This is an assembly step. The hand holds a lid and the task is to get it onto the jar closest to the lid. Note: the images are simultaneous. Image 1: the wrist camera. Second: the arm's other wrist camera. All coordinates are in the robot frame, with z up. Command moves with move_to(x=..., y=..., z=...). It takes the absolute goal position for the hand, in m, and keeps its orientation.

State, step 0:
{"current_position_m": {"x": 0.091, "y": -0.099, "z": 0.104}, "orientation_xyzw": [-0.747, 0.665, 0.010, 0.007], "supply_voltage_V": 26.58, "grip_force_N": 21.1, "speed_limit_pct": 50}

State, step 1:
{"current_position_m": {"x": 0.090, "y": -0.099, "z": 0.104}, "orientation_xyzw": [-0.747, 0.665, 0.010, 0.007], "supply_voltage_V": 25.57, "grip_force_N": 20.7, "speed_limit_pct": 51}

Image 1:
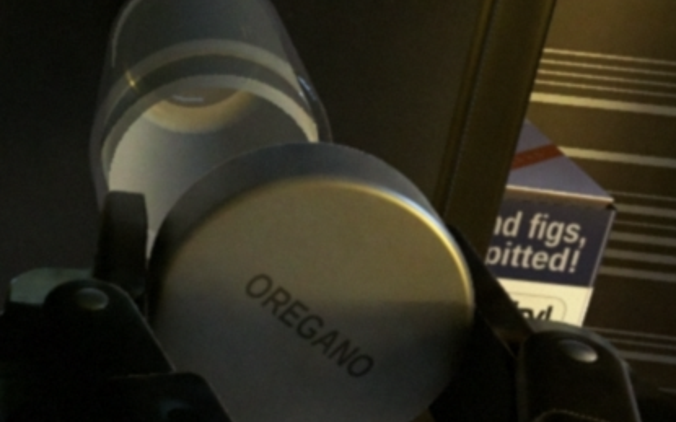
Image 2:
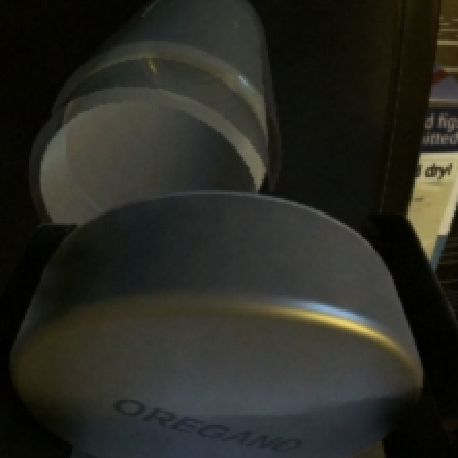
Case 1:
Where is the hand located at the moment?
{"x": 0.090, "y": -0.099, "z": 0.104}

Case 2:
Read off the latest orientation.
[-0.747, 0.665, 0.010, 0.007]

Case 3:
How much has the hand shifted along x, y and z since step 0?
{"x": -0.001, "y": 0.000, "z": 0.000}

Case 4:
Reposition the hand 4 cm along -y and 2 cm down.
move_to(x=0.090, y=-0.139, z=0.084)
